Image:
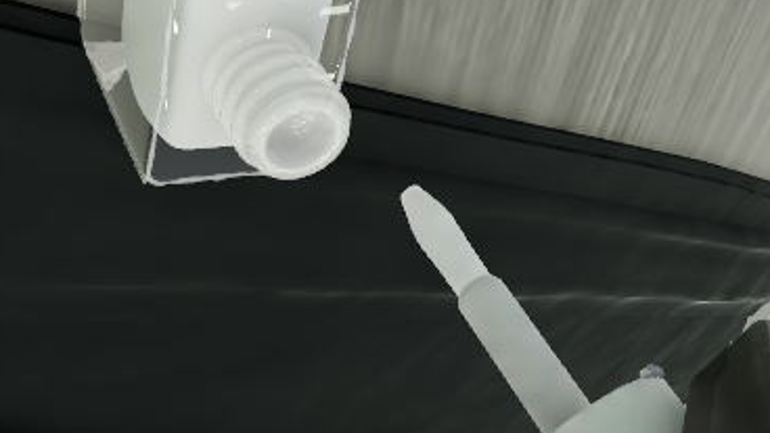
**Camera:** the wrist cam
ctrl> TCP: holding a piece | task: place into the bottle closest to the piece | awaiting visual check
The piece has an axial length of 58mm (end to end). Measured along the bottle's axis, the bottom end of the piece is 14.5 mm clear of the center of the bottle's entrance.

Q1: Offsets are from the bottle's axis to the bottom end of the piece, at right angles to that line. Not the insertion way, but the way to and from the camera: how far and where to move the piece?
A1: 2 mm farther from the camera

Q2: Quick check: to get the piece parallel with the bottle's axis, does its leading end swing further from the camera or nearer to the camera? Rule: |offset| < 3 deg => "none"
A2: further

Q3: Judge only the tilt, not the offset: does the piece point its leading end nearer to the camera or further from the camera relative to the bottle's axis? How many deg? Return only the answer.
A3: nearer, 6 deg
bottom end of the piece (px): (410, 194)
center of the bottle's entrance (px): (303, 141)
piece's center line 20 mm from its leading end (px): (531, 368)
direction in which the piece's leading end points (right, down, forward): [-0.57, -0.69, 0.44]
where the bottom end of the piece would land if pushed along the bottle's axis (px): (342, 101)
